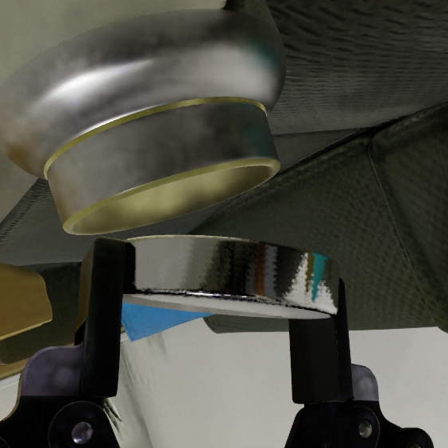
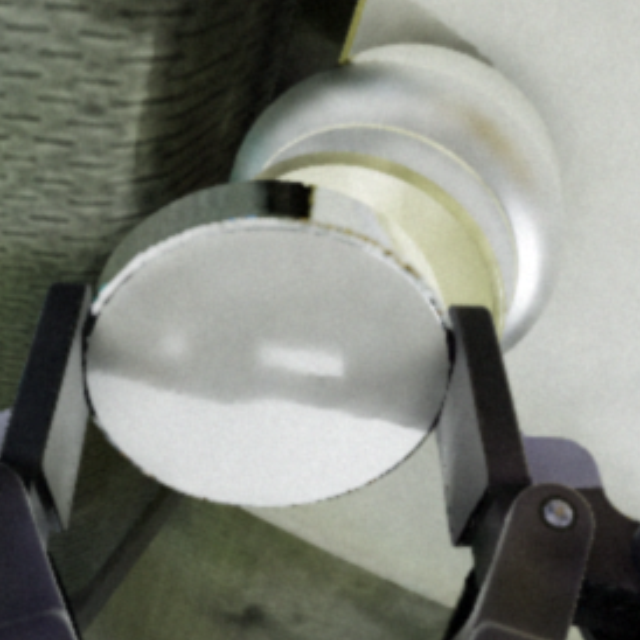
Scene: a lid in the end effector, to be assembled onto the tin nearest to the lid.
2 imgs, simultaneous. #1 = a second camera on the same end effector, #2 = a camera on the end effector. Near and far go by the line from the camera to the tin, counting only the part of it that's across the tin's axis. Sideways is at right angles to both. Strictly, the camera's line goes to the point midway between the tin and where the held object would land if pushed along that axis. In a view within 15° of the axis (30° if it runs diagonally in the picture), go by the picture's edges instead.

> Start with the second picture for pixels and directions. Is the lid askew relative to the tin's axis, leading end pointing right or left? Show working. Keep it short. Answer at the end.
Leading end at (267, 339)
10 mm back along its center line: (267, 375)
If it were straight, that would be at (243, 371)
The difference has a component of 21.7 px right
At about 5.9 px/mm, that's 21.7 / 5.9 = 3.7 mm
Its tail end leans asin(3.7 / 10) = 22° that way, so its leading end points left
Final answer: left
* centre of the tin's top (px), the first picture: (175, 203)
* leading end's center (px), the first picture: (225, 261)
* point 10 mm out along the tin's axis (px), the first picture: (186, 237)
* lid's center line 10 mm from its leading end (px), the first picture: (222, 295)
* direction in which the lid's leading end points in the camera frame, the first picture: [0.08, -0.99, 0.13]
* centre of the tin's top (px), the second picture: (351, 298)
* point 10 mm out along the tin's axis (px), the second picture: (334, 325)
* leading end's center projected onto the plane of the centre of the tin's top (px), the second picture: (305, 285)
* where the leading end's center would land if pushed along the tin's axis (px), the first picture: (205, 196)

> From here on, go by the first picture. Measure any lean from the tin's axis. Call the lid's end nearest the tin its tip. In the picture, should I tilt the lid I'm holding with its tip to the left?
Yes

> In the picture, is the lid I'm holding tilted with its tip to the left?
No

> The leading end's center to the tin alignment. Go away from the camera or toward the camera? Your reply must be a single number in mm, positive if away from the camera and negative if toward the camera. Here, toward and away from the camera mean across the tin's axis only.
-4.0

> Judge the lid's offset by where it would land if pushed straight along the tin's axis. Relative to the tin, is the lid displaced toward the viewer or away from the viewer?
Away from the viewer
